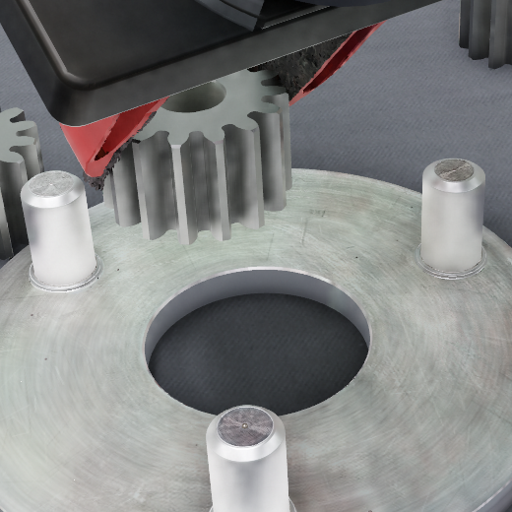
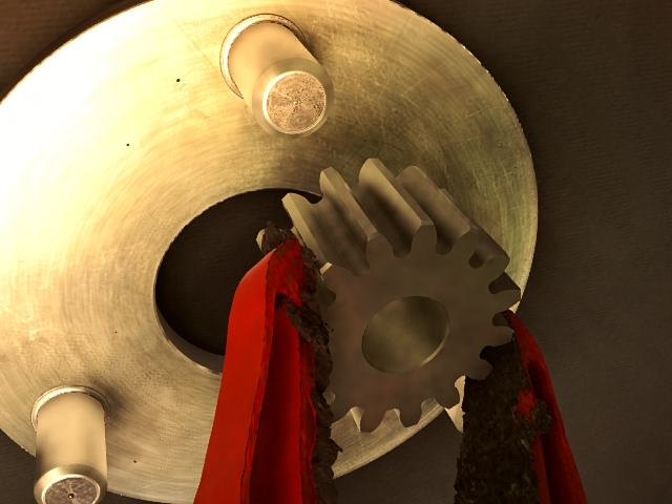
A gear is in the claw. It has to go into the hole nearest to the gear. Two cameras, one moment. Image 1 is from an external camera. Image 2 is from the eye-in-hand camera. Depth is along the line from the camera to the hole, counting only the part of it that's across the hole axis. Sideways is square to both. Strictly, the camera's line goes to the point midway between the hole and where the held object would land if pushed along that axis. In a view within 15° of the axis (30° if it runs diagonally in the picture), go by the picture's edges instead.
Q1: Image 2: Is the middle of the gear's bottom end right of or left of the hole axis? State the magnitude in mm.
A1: right, 19.6 mm
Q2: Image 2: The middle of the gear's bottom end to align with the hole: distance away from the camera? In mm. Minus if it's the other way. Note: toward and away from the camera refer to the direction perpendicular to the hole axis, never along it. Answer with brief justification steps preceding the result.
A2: Image 2: leading end at (358, 259), hole at (268, 289)
Image 1: leading end at (198, 190), hole at (257, 337)
Let g be the gap along the axis, d the offset away from image 2's camera, and s the offset to the right in image 2
s ≈ 19.6 mm
In image 2 it looks 1.0 mm out along the axis: 0.58 g + 0.81 d - 0.08 s = 1.0
In image 1 it looks 34.0 mm out along the axis: 0.76 g - 0.12 d + 0.64 s = 34.0
Solving: g = 25.8 mm, d = -15.3 mm
Answer: 15.3
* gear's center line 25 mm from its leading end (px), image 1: (190, 95)
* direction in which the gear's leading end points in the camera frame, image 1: [0.00, 0.83, 0.56]
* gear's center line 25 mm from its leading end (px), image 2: (406, 334)
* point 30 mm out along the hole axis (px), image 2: (300, 370)
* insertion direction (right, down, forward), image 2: [-0.28, -0.50, 0.82]
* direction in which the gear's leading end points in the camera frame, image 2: [-0.29, -0.49, 0.82]
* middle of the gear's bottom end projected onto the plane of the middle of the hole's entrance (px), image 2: (322, 200)
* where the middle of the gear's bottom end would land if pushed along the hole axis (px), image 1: (206, 279)
